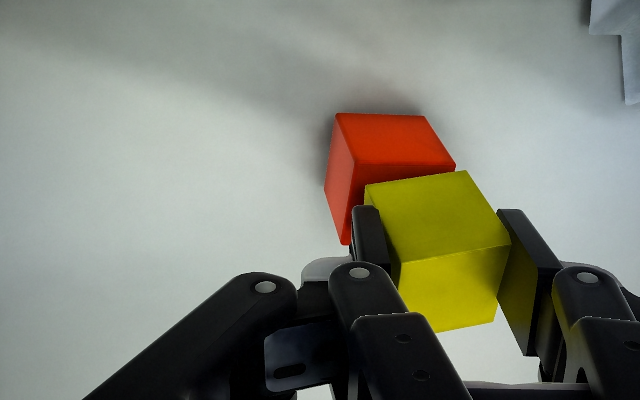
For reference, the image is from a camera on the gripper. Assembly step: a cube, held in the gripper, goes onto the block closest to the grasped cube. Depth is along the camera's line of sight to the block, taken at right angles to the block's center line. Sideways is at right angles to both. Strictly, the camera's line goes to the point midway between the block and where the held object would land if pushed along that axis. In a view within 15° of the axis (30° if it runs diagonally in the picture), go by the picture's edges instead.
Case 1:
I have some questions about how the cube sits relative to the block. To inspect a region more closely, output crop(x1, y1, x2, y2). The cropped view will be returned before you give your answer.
crop(270, 100, 540, 370)
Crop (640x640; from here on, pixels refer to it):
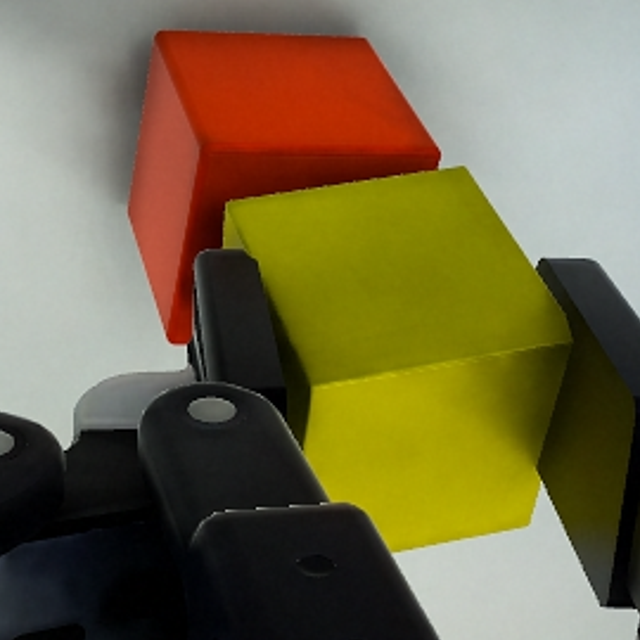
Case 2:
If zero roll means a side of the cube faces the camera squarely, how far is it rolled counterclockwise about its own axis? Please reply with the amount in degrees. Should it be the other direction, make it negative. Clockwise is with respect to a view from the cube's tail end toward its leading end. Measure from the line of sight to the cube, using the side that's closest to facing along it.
-25
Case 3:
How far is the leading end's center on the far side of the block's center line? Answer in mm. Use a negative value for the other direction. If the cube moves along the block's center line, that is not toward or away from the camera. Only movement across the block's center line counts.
3
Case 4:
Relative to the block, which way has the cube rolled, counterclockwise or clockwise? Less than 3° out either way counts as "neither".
counterclockwise
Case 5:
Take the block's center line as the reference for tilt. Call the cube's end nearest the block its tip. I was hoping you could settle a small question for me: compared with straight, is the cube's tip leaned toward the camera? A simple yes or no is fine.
Yes
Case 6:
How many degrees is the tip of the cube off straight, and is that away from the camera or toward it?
6°, toward the camera
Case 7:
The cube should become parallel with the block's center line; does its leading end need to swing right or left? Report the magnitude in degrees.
1° right
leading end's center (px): [334, 279]
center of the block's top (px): [303, 253]
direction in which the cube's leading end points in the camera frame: [-0.23, -0.63, 0.74]
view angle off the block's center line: 40°
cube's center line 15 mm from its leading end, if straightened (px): [373, 357]
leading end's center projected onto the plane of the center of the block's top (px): [326, 264]
